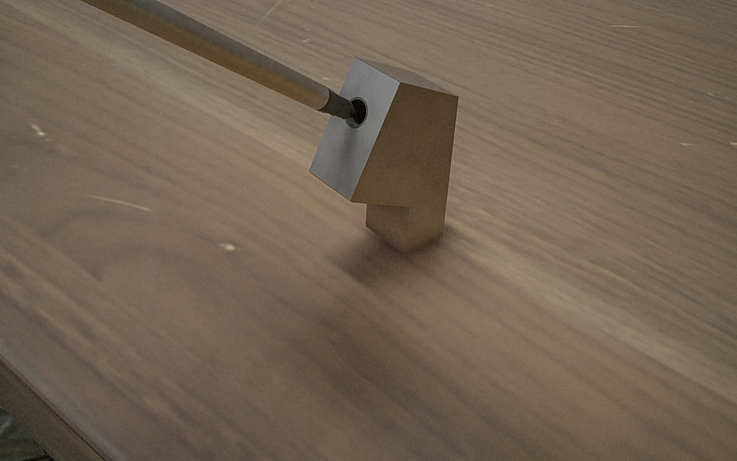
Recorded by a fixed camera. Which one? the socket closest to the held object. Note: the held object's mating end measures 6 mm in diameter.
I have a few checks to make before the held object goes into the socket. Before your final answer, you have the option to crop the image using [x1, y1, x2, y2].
[270, 70, 370, 170]
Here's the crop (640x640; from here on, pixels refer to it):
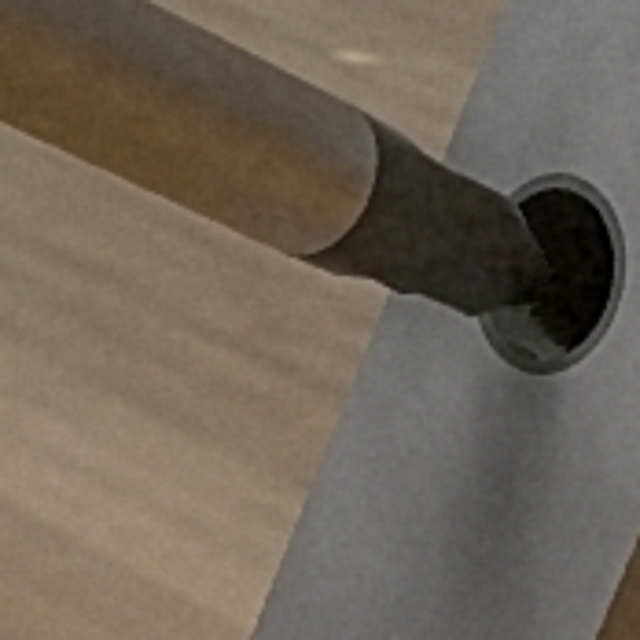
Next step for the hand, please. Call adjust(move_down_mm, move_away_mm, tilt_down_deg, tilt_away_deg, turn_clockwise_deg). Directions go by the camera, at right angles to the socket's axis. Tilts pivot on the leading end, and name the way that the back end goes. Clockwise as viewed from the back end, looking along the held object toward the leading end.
adjust(-0.5, -0.4, 9, 3, 0)
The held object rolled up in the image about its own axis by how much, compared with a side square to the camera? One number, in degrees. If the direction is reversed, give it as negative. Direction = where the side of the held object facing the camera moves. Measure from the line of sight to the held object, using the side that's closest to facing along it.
5
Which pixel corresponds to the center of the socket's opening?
(548, 274)
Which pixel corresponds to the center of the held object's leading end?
(535, 284)
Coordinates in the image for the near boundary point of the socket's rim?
(612, 286)
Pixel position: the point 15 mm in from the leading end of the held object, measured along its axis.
(293, 169)
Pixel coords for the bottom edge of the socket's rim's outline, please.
(532, 360)
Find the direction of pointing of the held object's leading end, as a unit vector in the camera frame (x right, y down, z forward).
[0.57, 0.17, 0.80]
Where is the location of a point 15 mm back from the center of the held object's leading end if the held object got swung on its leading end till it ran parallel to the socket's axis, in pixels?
(264, 232)
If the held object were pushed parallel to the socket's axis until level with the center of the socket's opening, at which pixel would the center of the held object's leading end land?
(539, 285)
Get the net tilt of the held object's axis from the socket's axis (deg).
10
